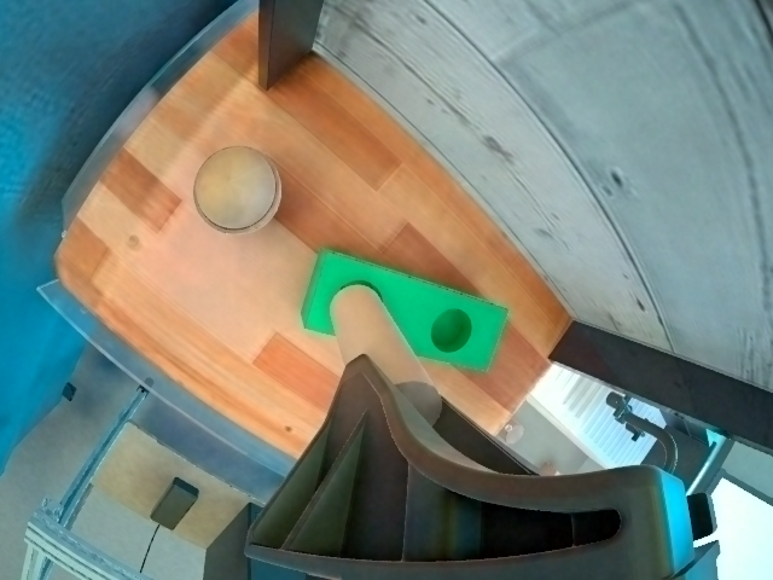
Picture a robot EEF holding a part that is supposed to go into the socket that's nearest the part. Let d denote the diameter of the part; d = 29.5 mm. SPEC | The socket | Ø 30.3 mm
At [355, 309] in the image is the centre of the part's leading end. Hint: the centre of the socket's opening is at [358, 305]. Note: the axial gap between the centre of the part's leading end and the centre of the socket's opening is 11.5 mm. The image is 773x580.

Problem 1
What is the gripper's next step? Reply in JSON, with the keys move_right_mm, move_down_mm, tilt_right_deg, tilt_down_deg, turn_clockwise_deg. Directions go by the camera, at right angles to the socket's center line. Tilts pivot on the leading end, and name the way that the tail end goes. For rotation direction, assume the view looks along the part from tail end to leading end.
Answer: {"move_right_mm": 4.0, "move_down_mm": 0.4, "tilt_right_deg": 1, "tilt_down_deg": -12, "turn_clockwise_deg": 0}
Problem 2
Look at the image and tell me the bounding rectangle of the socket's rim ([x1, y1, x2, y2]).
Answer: [333, 280, 382, 329]
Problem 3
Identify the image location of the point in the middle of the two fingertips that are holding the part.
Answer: [387, 373]
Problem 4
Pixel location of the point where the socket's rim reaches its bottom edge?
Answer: [358, 329]
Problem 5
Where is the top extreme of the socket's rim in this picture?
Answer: [358, 280]
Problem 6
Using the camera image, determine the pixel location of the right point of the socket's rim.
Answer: [382, 303]
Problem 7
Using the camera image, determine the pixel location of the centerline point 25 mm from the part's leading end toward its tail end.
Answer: [364, 329]
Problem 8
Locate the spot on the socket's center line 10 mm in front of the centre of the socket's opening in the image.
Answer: [362, 309]
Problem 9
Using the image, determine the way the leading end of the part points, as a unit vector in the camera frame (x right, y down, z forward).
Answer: [-0.26, -0.37, 0.89]
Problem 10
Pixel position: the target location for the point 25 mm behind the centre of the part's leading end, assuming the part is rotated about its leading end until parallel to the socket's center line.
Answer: [365, 320]
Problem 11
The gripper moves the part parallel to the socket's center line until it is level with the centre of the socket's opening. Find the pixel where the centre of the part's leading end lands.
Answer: [351, 305]
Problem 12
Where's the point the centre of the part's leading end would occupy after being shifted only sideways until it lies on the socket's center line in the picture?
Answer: [362, 309]
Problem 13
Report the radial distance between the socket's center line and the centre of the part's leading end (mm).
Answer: 4.0
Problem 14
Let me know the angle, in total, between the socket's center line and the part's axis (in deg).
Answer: 12
